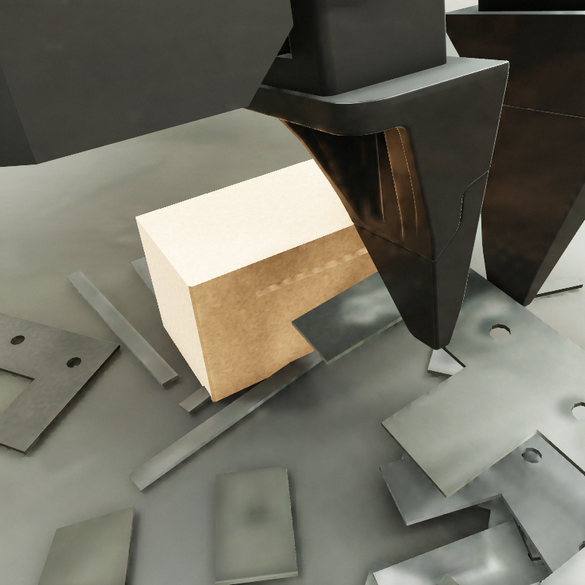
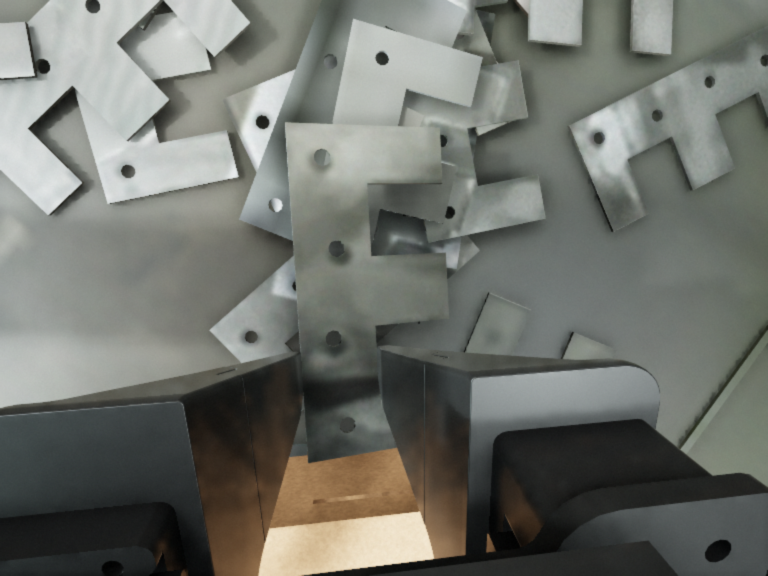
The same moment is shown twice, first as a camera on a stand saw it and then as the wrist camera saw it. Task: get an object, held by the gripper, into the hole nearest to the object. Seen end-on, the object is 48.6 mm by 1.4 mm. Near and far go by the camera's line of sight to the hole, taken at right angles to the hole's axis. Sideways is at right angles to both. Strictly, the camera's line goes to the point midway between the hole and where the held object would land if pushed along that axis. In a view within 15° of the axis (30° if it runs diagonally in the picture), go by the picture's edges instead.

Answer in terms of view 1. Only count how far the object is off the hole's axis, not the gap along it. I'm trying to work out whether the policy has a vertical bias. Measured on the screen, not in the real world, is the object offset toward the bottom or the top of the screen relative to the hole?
Top
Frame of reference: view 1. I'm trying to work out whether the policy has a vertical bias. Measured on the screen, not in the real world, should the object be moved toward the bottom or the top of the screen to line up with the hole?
Bottom
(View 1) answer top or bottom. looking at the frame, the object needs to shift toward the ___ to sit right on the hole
bottom
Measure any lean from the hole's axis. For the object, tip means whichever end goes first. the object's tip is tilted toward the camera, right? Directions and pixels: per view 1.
yes
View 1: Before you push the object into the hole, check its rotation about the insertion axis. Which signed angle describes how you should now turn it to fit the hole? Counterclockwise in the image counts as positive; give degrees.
-9°
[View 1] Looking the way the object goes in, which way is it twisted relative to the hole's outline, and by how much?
Counterclockwise, 9°
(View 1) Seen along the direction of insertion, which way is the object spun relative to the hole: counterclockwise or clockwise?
It's spun counterclockwise.
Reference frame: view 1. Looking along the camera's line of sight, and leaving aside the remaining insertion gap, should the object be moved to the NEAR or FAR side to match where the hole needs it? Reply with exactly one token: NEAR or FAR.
FAR
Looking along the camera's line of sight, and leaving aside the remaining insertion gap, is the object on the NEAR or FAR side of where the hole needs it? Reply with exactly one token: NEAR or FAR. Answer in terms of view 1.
NEAR
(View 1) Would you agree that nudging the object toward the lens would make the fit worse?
Yes
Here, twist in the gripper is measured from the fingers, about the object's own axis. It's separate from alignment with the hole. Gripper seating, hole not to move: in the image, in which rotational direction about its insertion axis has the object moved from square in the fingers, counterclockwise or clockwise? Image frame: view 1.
Counterclockwise
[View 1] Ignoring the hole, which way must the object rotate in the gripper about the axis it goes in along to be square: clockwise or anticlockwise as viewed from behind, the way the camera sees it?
clockwise
